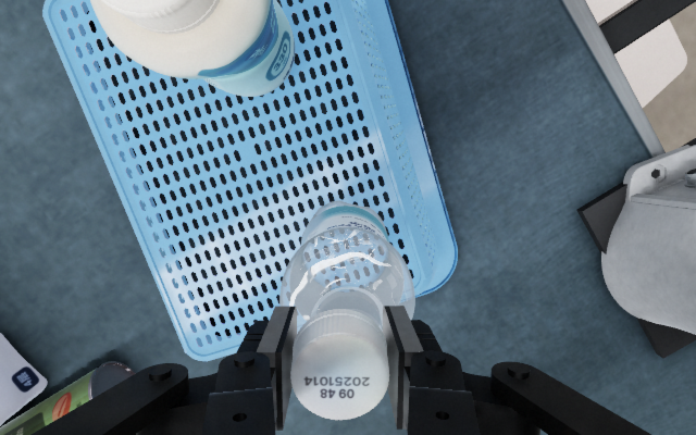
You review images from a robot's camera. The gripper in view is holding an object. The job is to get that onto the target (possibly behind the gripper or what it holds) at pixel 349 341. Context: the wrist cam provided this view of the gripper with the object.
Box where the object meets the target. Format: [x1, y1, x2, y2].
[260, 230, 450, 420]
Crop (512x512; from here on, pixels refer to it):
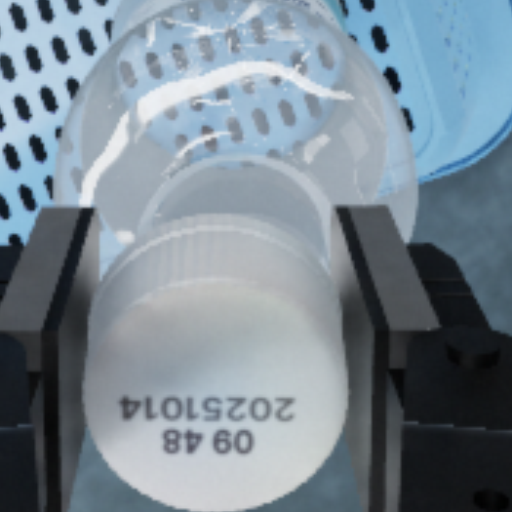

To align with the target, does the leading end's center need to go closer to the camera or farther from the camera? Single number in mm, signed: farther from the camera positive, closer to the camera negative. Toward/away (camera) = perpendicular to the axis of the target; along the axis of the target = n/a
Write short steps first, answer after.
Leading end at (216, 330), target at (240, 302)
Gap along the axis ≈ 14.6 mm
Pushed straight on, it lands at (216, 278)
Its miss has a component of 24.4 px closer to the camera
Scale that way ≈ 7.14 px/mm
Offset = 24.4 / 7.14 = 3.4 mm
Answer: 3.4
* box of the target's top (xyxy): [146, 212, 335, 389]
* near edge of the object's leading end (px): (213, 212)
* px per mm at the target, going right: 7.6
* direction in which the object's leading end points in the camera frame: [-0.01, -0.24, 0.97]
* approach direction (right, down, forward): [-0.02, -0.18, 0.98]
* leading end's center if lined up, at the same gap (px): (242, 355)
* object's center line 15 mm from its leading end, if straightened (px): (216, 394)
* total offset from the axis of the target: 4.6 mm
